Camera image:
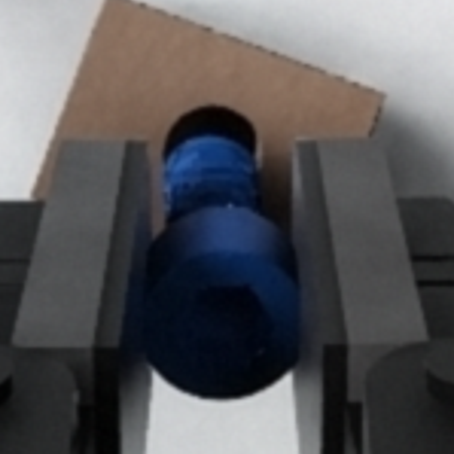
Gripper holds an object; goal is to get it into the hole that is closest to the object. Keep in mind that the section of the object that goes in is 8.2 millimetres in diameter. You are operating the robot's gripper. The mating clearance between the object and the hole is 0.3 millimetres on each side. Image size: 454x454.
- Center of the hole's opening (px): [212, 154]
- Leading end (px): [210, 176]
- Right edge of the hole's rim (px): [262, 154]
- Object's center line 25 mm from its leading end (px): [222, 308]
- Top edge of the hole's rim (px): [212, 104]
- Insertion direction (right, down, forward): [-0.09, -0.01, 1.00]
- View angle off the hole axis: 4 degrees
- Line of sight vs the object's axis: 24 degrees
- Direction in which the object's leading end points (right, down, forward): [-0.11, -0.34, 0.93]
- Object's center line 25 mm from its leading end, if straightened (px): [212, 201]
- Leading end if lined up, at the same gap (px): [212, 157]

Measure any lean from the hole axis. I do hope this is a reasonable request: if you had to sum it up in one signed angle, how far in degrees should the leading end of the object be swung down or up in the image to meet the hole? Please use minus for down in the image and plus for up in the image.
-19°

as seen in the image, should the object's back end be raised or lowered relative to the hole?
it should be raised.

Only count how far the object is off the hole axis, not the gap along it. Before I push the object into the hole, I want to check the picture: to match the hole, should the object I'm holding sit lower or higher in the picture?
higher

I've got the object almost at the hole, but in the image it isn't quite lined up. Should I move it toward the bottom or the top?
top

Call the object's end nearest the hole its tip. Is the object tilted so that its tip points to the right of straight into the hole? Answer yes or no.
no
